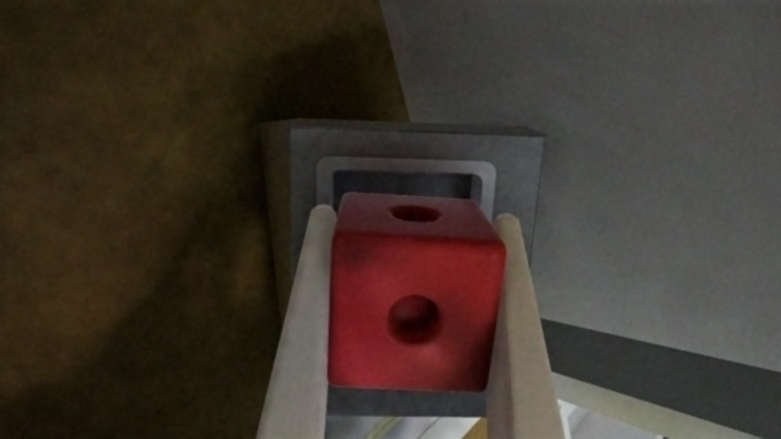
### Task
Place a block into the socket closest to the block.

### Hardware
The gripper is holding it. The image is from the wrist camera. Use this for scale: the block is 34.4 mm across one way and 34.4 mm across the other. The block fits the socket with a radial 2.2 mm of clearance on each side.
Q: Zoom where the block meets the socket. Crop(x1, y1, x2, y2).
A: crop(210, 80, 510, 380)
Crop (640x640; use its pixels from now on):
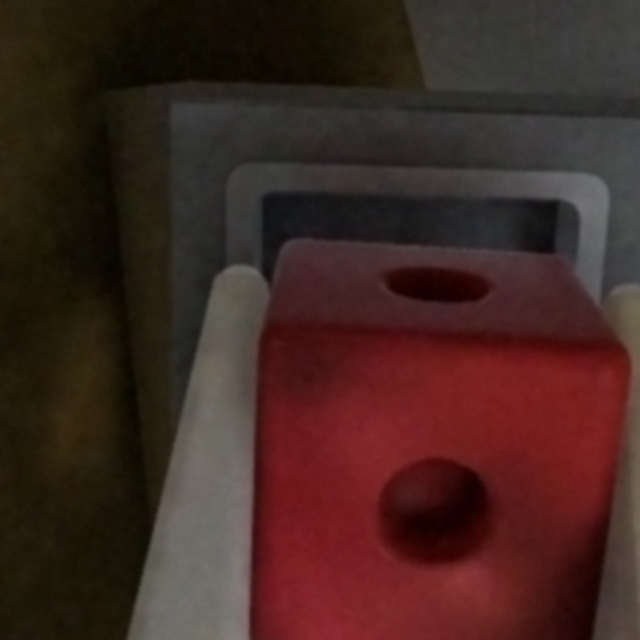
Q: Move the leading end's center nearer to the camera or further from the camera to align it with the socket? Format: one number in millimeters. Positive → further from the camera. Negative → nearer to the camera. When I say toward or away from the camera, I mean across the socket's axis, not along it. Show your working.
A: Leading end at (414,377), socket at (411,350)
Gap along the axis ≈ 1.0 mm
Pushed straight in, it lands at (414,374)
Its miss has a component of 24.1 px further from the camera
Scale that way ≈ 7.66 px/mm
Offset = 24.1 / 7.66 = 3.1 mm
Answer: -3.1
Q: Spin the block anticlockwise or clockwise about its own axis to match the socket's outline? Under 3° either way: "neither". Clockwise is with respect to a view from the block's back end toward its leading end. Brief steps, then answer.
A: Across its leading end, its midline runs from (275,370) to (552,385)
Matched to the socket, that would run from (275,373) to (552,381)
So it's rolled about 2° clockwise
Answer: neither
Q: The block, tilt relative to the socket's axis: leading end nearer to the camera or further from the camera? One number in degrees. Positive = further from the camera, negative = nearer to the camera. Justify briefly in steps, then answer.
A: If it were straight, the block would be seen about 21° from end-on
It's seen about 22° from end-on
Its back end leans 22 - 21 = 1° further from the camera, so its leading end points nearer to the camera
Answer: -1
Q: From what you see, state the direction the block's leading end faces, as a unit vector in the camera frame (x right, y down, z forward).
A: [-0.03, -0.30, 0.95]
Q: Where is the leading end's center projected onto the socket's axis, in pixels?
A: (412,353)
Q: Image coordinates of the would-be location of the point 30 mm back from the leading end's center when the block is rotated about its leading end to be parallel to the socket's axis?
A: (433,486)
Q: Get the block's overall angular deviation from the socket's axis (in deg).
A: 1°
